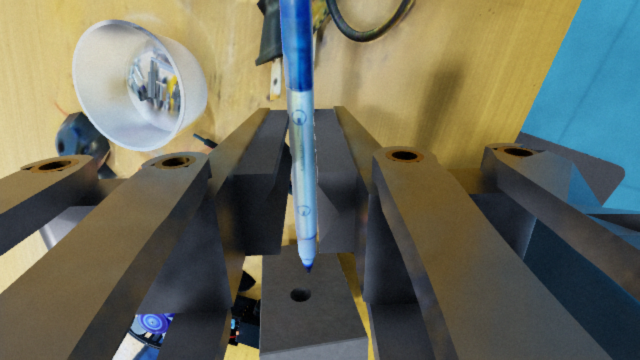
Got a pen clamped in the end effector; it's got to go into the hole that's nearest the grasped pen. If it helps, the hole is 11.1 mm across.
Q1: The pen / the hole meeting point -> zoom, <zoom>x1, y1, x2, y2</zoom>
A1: <zoom>220, 210, 360, 350</zoom>
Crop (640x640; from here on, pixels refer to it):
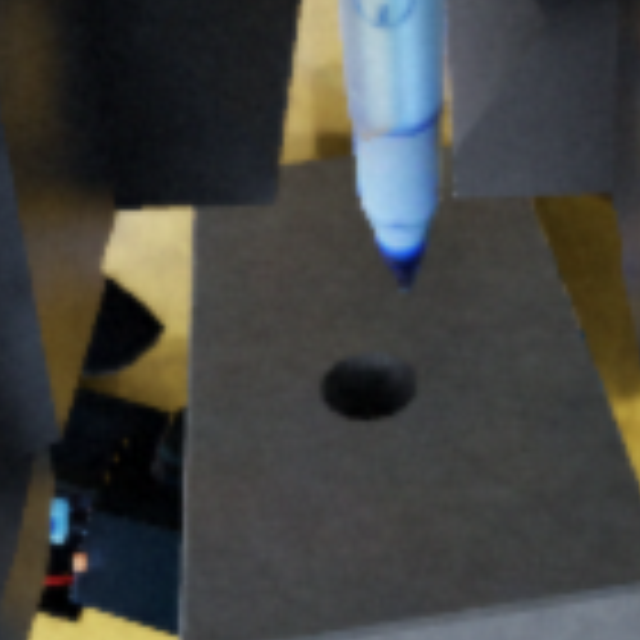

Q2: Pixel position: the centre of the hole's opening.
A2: (369, 385)

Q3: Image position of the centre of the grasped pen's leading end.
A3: (406, 290)

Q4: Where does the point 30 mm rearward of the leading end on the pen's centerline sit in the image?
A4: (396, 91)

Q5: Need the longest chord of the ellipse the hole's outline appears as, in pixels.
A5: 98 px

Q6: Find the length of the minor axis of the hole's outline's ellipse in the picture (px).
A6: 67 px

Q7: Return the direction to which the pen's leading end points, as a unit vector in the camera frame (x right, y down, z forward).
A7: [0.01, 0.84, 0.55]

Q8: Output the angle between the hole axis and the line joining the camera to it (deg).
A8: 50°

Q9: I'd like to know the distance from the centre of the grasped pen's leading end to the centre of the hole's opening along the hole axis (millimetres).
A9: 12.0 mm

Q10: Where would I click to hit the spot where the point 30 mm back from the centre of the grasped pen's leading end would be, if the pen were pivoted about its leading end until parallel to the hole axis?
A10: (394, 51)

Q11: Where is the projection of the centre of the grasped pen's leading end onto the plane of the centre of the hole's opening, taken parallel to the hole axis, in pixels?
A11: (410, 377)

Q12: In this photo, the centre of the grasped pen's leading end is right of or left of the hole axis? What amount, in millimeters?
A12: Right, 4.8 mm

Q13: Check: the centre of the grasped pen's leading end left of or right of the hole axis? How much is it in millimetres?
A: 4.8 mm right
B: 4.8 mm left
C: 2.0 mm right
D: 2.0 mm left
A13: A

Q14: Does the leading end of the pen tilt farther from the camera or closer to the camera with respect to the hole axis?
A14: Farther
